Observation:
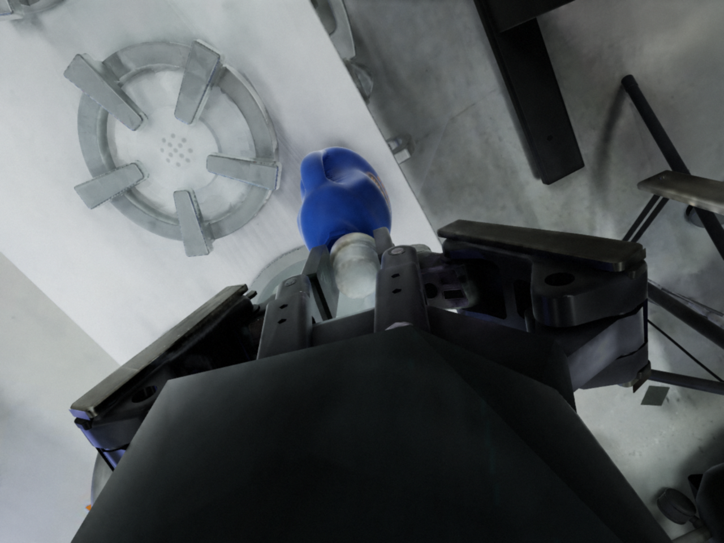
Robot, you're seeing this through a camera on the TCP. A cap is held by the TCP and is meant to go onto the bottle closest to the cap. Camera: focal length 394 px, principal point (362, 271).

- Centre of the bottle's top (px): (342, 253)
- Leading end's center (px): (356, 256)
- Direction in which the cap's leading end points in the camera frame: [-0.03, -0.44, 0.90]
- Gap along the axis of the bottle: 3 mm
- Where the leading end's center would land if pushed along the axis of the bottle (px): (356, 253)
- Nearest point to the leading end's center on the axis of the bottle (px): (341, 256)
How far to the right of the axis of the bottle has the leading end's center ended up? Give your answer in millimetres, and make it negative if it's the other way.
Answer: 7
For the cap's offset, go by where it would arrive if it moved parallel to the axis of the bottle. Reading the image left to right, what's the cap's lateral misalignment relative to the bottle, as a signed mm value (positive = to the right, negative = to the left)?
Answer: +7 mm
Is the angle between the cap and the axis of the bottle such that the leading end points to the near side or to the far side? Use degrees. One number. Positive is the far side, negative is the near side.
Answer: -1
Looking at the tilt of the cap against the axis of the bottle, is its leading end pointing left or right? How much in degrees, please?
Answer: 2 degrees left
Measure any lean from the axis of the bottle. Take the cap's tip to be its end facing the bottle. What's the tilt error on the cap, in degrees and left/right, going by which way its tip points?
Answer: 2° left
